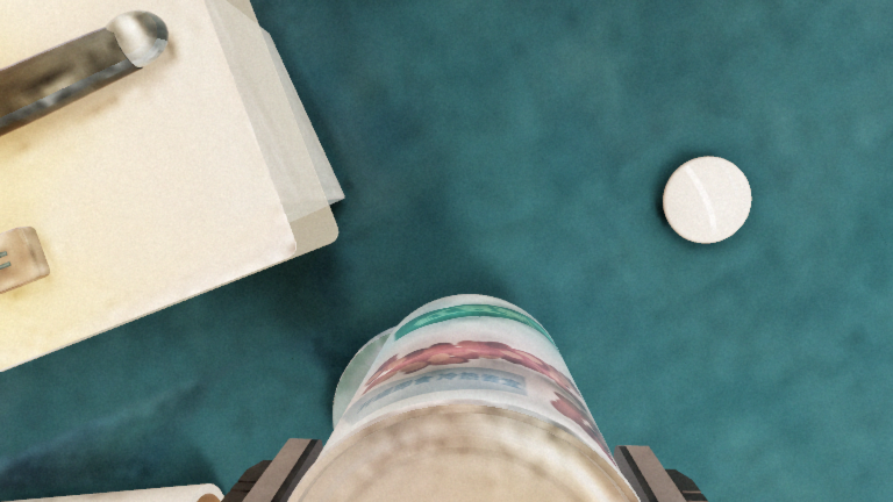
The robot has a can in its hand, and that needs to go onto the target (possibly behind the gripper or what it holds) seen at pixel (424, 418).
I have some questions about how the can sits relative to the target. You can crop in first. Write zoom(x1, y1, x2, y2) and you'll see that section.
zoom(180, 52, 630, 502)
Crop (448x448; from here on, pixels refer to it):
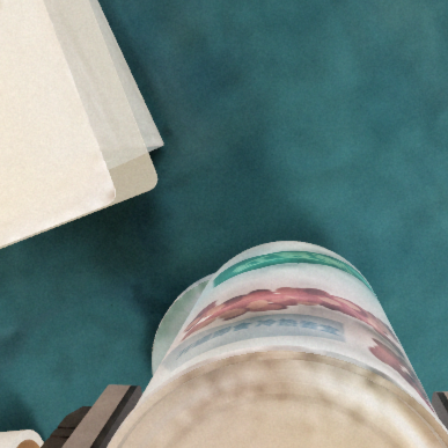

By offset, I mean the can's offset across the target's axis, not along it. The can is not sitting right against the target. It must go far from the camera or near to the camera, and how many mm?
Far from the camera, by 16 mm.

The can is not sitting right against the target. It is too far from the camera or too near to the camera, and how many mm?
Too near to the camera, by 16 mm.
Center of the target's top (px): [243, 364]
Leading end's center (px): [288, 336]
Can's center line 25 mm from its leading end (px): [287, 361]
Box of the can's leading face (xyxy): [192, 241, 384, 428]
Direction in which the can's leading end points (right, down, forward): [0.04, -0.09, 1.00]
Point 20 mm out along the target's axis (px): [239, 386]
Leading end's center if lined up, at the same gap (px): [241, 376]
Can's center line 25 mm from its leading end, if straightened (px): [288, 361]
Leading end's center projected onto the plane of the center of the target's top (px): [288, 326]
